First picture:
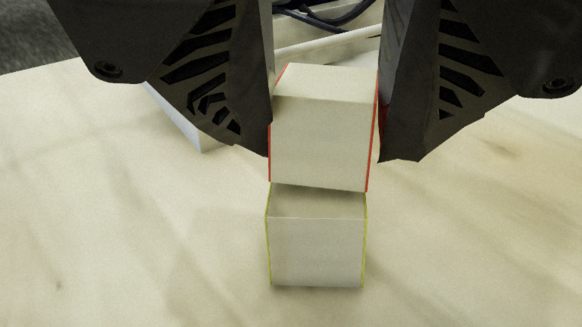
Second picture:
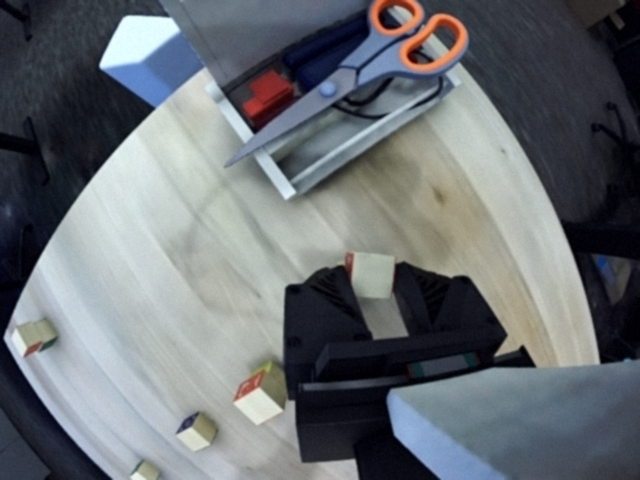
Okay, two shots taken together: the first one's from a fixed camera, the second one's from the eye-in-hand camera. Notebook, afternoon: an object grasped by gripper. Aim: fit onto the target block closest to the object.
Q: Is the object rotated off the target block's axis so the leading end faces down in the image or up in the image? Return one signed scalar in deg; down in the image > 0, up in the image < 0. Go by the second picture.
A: 4
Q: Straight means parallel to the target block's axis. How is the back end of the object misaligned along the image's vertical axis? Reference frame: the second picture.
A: Tilted up
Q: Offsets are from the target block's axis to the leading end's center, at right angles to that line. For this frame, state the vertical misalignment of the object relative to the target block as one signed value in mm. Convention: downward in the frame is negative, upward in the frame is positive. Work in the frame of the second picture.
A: +10 mm
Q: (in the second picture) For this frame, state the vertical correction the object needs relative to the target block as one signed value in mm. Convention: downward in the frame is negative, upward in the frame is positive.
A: -10 mm
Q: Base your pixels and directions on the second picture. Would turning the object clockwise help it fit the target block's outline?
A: No.
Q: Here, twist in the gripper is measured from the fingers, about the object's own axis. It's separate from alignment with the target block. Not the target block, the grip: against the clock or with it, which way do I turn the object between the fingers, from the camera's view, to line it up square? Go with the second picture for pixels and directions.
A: against
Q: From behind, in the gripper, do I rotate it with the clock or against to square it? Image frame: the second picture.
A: against
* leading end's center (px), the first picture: [322, 164]
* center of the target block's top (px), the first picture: [316, 188]
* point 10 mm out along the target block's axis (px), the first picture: [316, 161]
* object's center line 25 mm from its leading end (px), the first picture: [326, 93]
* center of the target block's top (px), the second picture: [360, 283]
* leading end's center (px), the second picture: [363, 272]
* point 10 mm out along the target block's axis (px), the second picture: [362, 286]
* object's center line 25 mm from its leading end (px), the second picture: [371, 275]
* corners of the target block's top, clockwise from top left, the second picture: [341, 265], [379, 264], [378, 300], [341, 302]
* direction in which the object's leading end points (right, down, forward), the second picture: [-0.08, 0.01, 1.00]
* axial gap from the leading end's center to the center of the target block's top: 3 mm
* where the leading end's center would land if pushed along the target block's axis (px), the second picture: [362, 271]
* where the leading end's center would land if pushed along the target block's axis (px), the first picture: [322, 171]
